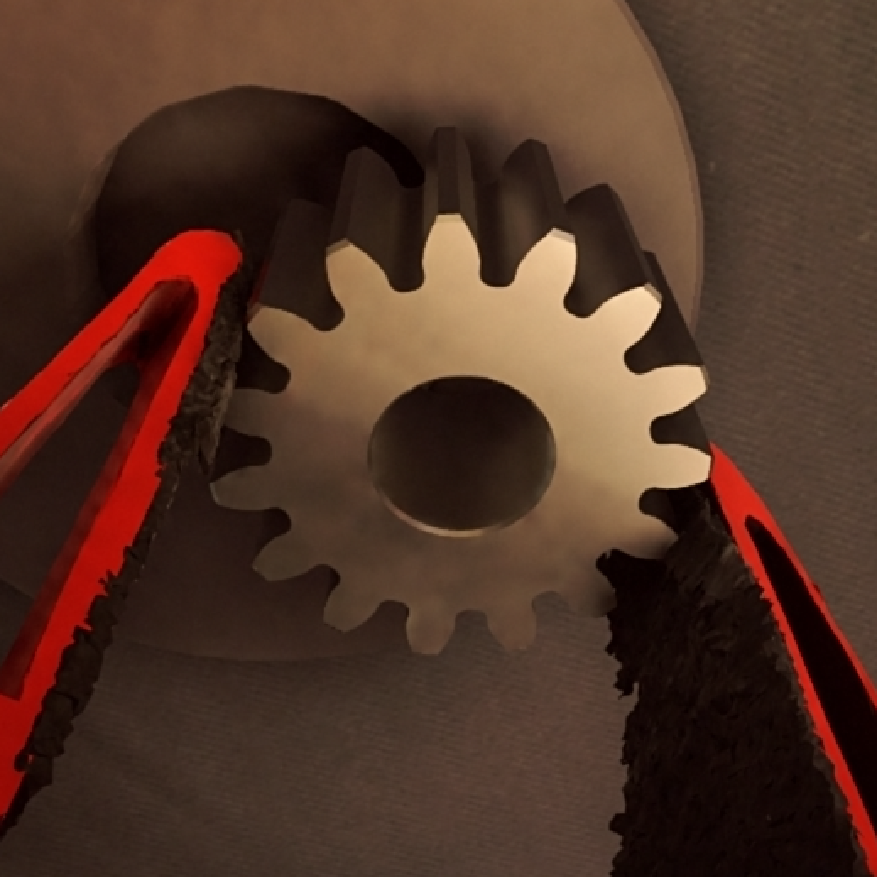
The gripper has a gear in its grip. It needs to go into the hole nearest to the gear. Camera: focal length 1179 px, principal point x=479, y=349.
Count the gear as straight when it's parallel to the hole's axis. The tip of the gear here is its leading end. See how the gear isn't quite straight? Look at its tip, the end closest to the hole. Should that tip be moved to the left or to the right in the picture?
Left
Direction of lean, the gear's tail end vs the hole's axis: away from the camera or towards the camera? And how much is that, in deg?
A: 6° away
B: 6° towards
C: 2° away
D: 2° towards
A
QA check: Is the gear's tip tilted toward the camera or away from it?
The tip is tilted 6° toward the camera.
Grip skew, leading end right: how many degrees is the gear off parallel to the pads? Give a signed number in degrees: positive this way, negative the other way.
0
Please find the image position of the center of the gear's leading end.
x=457, y=328
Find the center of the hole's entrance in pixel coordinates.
x=266, y=287
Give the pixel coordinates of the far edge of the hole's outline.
x=261, y=466
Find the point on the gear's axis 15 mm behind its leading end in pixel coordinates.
x=459, y=399
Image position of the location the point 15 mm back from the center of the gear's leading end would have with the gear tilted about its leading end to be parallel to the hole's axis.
x=467, y=384
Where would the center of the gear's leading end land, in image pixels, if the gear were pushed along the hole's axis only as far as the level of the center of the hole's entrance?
x=450, y=291
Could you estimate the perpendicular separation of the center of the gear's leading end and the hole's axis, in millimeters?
20.3
